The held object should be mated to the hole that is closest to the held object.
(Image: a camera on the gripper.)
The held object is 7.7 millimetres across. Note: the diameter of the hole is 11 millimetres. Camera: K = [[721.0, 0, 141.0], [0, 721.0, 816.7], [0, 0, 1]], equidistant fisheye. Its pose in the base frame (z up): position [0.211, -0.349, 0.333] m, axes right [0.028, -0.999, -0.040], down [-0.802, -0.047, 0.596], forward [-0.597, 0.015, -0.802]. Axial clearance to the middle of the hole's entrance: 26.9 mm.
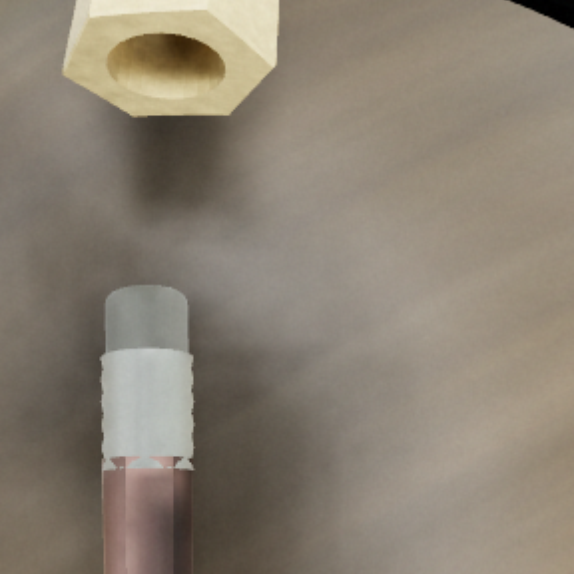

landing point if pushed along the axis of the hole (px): (172, 67)
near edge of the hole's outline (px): (169, 33)
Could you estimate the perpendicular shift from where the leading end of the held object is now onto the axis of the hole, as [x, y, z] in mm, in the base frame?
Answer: [0.0, 0.6, -0.1]
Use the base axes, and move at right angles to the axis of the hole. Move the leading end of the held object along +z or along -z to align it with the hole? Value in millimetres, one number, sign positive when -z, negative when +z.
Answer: 0.1
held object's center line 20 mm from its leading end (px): (148, 515)
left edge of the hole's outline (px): (105, 63)
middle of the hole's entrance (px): (165, 67)
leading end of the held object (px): (146, 292)
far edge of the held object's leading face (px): (144, 303)
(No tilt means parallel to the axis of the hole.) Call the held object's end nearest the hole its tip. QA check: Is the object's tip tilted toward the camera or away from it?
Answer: The tip is tilted 6° toward the camera.
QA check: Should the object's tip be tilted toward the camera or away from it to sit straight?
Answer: The tip should be tilted 6° away from the camera.
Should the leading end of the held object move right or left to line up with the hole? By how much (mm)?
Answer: left, 0.6 mm
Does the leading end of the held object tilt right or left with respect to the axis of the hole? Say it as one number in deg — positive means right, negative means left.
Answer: -6
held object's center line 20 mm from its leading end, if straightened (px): (124, 514)
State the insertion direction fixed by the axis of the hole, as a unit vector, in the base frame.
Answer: [0.95, -0.05, -0.31]
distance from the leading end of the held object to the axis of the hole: 0.6 mm
